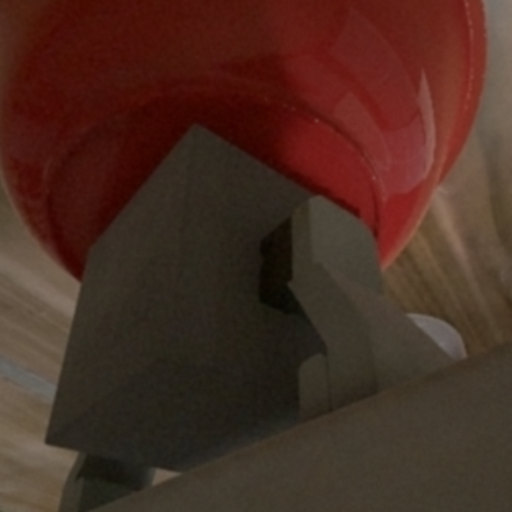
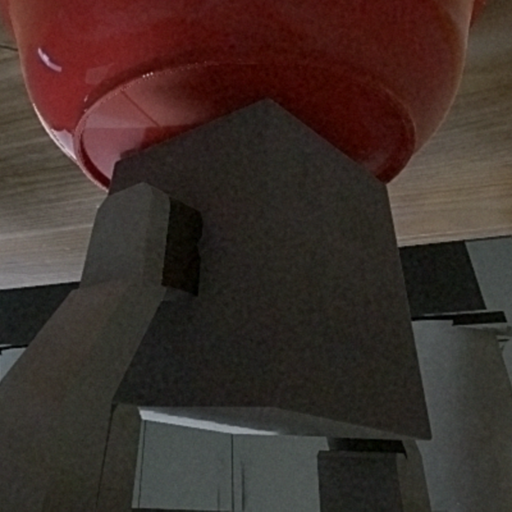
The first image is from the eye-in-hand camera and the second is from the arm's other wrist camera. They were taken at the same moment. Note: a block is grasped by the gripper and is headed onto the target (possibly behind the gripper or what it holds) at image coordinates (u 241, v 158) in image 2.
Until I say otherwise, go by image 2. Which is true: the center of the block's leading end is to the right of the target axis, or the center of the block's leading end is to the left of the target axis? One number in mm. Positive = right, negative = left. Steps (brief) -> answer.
Leading end at (250, 172), target at (241, 158)
Gap along the axis ≈ 2.5 mm
Pushed straight on, it lands at (249, 164)
Its miss has a component of 8.0 px right
Scale that way ≈ 3.63 px/mm
Offset = 8.0 / 3.63 = 2.2 mm
Final answer: 2.2

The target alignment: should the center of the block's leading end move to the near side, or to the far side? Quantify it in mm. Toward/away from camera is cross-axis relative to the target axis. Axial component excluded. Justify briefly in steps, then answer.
Image 2: leading end at (250, 172), target at (241, 158)
Image 1: leading end at (225, 239), target at (214, 239)
Let g be the gap along the axis, d the offset away from image 2's camera, and s the offset to the right in image 2
s ≈ 2.2 mm
In image 2 it looks 3.9 mm out along the axis: 0.89 g + 0.45 d = 3.9
In image 1 it looks 2.8 mm across the axis (right is positive): 0.94 d - 0.34 s = 2.8
Solving: g = 2.5 mm, d = 3.8 mm
Final answer: Near side, 3.8 mm

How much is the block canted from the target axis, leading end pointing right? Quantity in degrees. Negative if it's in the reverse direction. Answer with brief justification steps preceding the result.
Leading end at (250, 172)
50 mm back along its center line: (246, 402)
If it were straight, that would be at (260, 403)
The difference has a component of 14.2 px left
At about 4.88 px/mm, that's 14.2 / 4.88 = 2.9 mm
Its rear end leans asin(2.9 / 50) = 3° that way, so its leading end points right
Final answer: 3

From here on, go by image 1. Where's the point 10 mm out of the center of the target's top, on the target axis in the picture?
(212, 268)

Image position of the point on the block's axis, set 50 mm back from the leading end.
(216, 423)

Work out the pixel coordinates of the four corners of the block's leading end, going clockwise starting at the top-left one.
(195, 120), (371, 227), (244, 314), (88, 249)

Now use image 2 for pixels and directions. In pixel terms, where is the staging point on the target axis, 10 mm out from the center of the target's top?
(242, 193)

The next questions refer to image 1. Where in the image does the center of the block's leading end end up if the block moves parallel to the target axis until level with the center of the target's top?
(225, 232)

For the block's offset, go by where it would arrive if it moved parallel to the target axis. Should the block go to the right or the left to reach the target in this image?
The left

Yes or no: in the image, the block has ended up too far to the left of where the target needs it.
No
